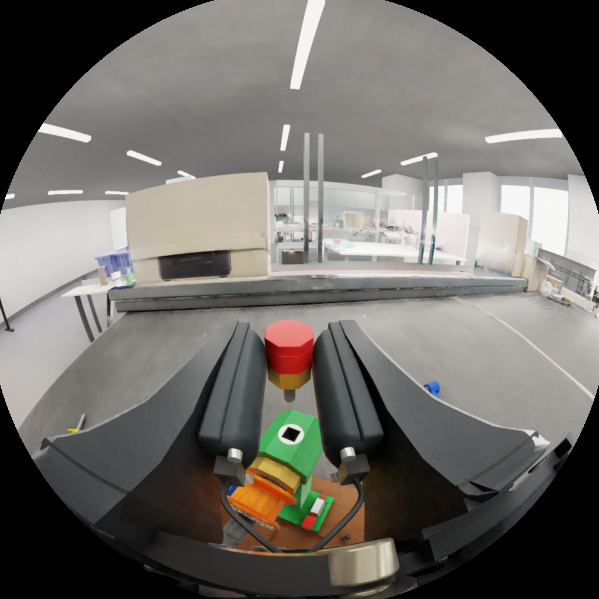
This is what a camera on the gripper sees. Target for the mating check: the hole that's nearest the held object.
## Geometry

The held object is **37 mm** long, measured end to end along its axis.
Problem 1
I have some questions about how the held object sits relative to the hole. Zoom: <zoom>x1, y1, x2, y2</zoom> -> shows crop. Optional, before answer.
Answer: <zoom>220, 330, 360, 470</zoom>
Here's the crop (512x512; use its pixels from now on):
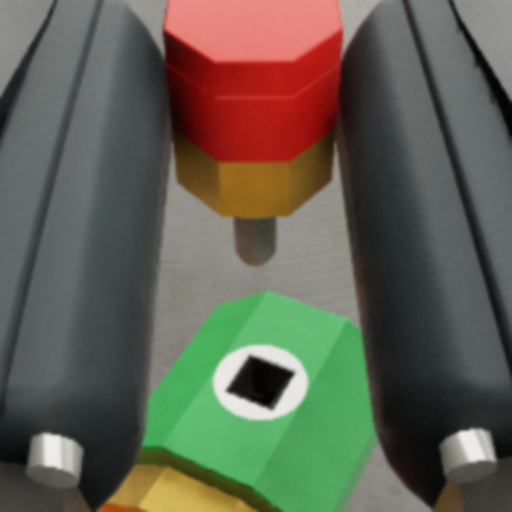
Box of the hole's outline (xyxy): [228, 356, 292, 407]
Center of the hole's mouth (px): (260,381)
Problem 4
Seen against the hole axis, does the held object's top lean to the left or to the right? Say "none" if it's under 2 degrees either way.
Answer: none
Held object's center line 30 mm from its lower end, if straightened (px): (248,55)
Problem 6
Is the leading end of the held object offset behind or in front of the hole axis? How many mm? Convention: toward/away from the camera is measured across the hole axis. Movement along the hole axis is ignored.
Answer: Behind, 2.9 mm
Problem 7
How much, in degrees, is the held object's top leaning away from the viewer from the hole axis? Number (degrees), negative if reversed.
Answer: -4
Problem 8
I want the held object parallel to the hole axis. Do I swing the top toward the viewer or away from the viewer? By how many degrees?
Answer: Away, 4 degrees
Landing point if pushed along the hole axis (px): (260,364)
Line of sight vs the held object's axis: 37 degrees
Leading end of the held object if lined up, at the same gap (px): (256,274)
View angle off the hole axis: 32 degrees
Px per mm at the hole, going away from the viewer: 5.7
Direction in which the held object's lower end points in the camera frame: [-0.02, 0.90, 0.43]
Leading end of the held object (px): (255,256)
